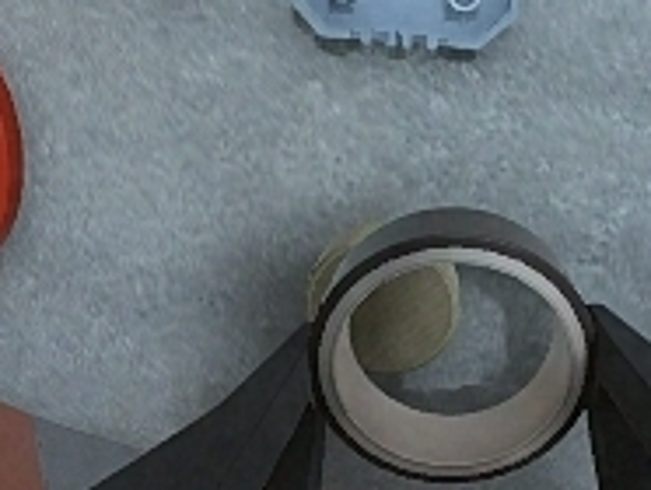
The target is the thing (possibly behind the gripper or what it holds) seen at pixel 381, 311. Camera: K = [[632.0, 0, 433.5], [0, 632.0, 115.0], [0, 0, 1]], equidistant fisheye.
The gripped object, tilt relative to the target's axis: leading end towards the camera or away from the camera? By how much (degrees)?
1° away

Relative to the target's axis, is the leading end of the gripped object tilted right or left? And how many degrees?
0°

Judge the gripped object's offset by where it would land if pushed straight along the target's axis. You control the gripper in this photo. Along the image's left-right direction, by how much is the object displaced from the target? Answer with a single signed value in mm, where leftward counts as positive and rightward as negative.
-14.0 mm

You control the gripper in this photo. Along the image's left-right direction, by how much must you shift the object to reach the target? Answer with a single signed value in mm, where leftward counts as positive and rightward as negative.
+14.0 mm

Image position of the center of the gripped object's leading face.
(451, 329)

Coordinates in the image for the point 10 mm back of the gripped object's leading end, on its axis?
(452, 354)

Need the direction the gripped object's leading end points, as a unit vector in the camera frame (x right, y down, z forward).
[0.01, -0.11, 0.99]

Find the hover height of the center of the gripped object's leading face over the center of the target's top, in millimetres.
9.5

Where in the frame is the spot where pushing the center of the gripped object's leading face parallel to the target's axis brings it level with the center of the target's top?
(450, 308)

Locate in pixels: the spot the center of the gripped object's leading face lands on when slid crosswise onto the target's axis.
(377, 332)

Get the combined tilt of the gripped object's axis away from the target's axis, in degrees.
1
